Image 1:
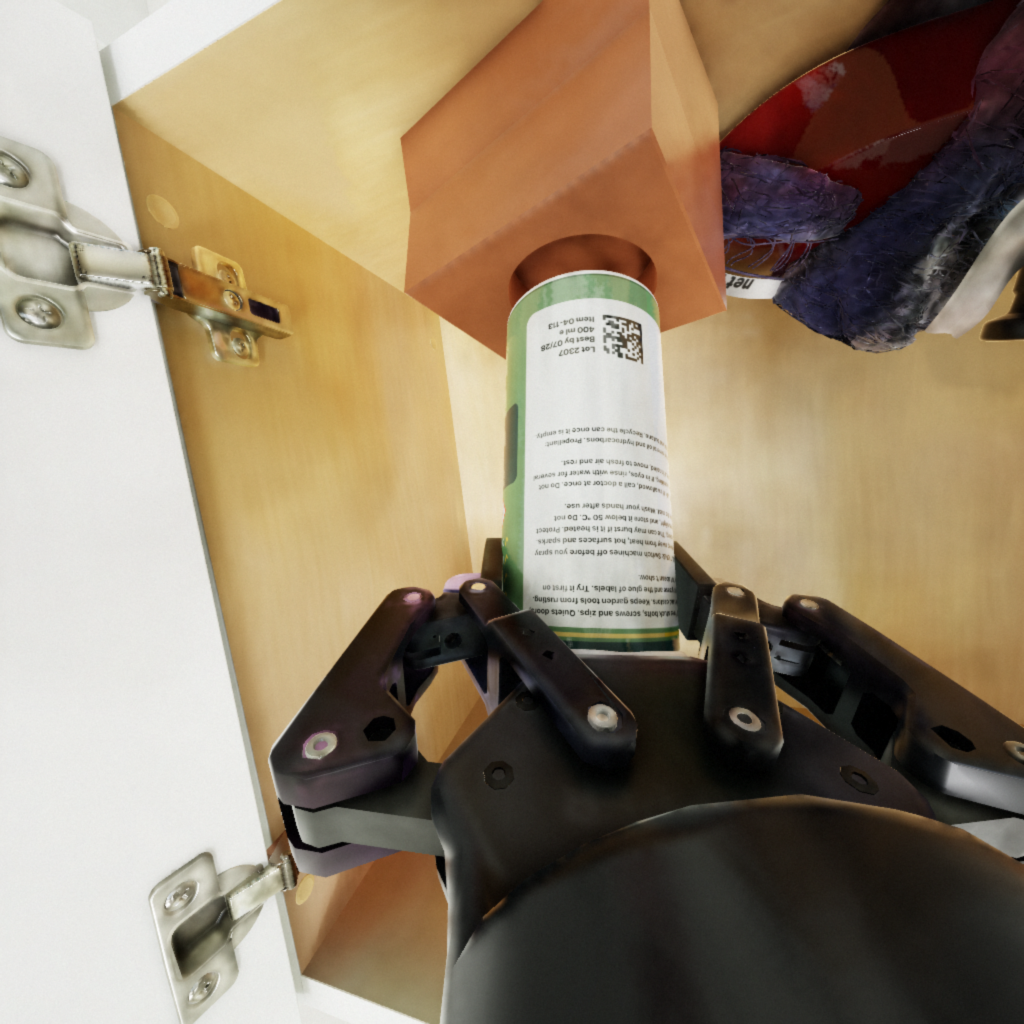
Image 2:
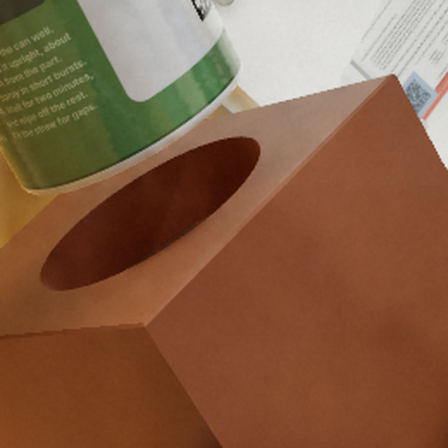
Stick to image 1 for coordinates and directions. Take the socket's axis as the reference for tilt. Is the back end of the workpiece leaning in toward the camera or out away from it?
toward
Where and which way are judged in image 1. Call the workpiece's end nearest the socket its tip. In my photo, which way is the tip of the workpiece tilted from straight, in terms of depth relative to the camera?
Away from the camera
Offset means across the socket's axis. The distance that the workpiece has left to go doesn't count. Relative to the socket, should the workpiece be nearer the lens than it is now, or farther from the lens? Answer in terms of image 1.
Farther
